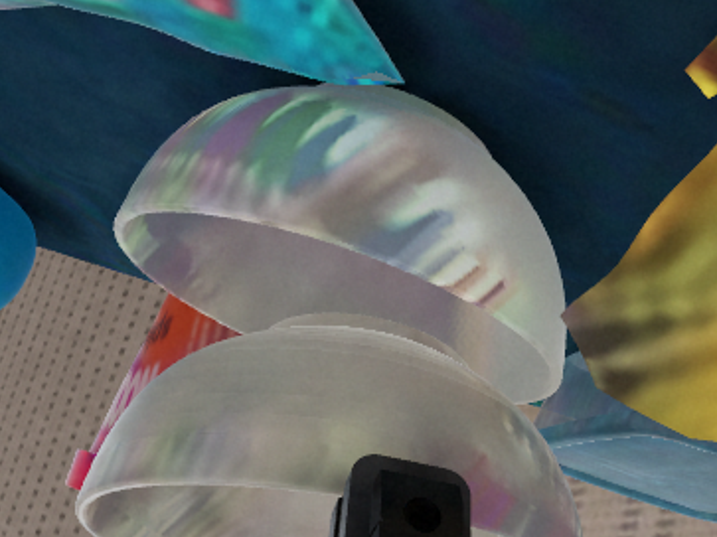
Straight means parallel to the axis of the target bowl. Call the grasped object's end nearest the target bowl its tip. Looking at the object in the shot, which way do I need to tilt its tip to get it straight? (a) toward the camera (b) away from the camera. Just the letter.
a
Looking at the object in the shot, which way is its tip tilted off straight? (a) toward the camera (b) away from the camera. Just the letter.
b
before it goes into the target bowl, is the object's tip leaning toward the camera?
no
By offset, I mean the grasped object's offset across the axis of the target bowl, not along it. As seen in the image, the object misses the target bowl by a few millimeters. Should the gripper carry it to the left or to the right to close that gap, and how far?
To the left, 10.5 mm
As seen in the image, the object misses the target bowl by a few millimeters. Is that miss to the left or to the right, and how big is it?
To the right, 10.5 mm
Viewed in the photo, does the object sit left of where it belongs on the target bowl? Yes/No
No
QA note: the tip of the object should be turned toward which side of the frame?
Right
